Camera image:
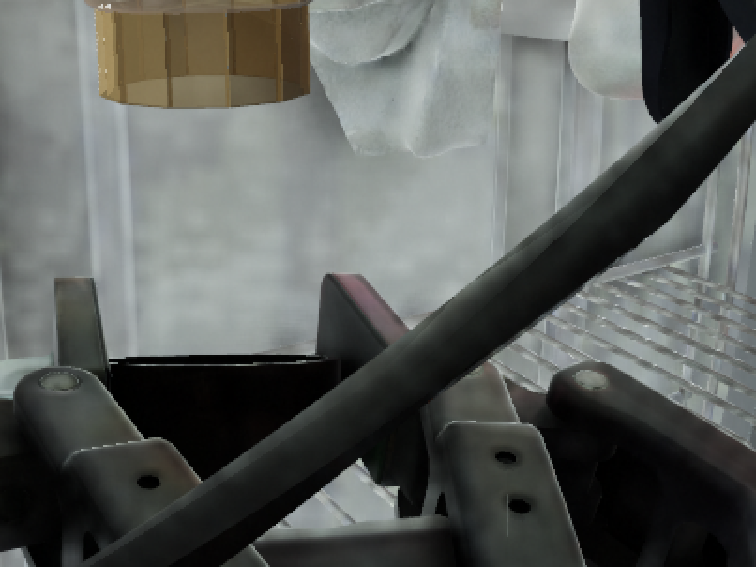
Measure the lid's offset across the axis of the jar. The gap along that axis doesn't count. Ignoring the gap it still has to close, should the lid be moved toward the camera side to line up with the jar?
No
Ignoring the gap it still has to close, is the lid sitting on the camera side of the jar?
Yes
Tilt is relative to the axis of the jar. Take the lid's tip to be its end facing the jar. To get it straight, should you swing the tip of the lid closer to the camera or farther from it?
closer
